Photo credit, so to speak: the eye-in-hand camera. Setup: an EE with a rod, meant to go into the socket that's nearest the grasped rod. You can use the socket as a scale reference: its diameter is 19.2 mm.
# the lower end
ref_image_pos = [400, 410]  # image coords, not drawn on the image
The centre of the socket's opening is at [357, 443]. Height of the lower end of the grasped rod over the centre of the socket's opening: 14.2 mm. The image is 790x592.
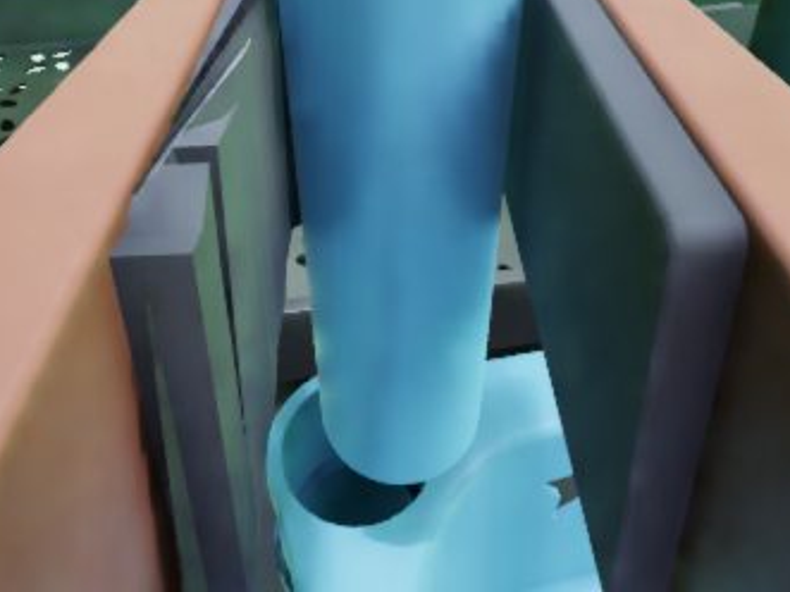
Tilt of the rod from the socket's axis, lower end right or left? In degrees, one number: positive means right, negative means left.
1.0
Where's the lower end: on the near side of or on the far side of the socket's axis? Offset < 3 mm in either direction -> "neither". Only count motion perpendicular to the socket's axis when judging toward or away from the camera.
near side
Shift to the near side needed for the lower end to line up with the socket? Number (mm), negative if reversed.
-5.0
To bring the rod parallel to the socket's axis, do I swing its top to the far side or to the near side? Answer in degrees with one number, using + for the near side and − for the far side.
0.3
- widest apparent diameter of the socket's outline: 155 px
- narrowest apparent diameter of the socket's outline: 147 px
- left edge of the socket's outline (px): [281, 444]
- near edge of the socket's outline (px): [355, 526]
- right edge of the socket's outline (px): [434, 442]
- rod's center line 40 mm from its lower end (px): [400, 122]
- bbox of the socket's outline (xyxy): [280, 375, 433, 524]
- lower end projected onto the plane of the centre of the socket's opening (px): [398, 483]
